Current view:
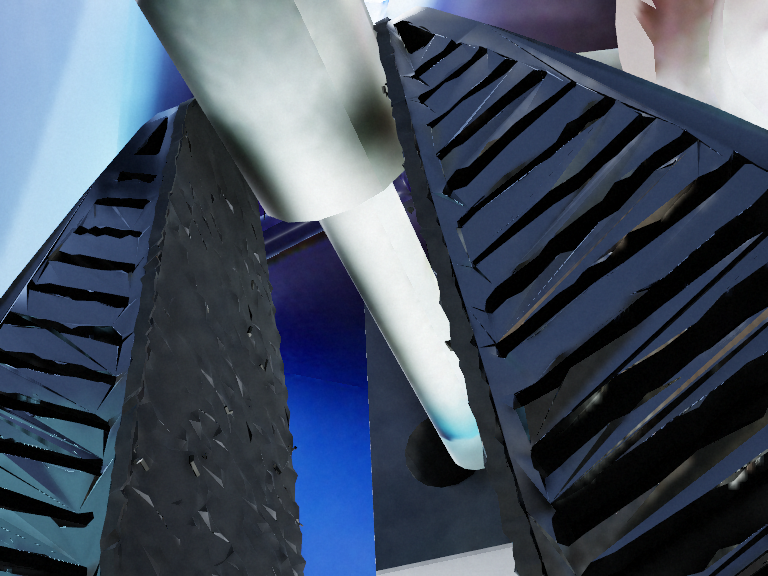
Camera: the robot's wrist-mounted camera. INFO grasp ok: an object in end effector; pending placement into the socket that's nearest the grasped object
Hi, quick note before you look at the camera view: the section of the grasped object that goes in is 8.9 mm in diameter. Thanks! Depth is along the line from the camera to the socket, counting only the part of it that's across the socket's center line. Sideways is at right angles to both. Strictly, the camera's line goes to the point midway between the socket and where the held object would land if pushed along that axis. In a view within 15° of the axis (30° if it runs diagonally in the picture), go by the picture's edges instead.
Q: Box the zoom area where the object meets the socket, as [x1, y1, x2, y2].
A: [340, 270, 630, 560]
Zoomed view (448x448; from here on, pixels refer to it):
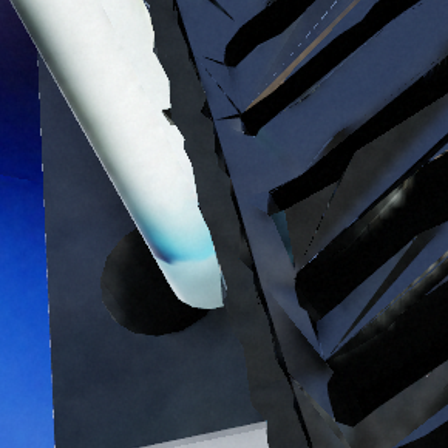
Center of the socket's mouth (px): [162, 274]
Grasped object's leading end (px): [213, 268]
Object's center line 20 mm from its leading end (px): [147, 138]
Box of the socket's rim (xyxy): [100, 217, 227, 336]
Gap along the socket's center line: 3 mm
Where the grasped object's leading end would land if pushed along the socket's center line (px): [221, 281]
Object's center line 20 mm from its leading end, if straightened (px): [149, 153]
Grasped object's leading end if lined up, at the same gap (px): [154, 261]
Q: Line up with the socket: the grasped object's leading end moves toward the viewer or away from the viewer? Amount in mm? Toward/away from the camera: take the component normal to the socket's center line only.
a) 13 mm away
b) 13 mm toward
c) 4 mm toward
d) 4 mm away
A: d
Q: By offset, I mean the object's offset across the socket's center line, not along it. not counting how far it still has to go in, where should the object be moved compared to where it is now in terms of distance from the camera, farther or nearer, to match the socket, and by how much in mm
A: farther, 4 mm
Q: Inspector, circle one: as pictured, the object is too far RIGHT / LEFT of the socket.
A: Right
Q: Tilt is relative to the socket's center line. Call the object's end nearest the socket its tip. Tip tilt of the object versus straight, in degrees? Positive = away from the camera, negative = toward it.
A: -4.3°
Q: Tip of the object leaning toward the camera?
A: Yes
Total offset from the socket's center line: 6 mm
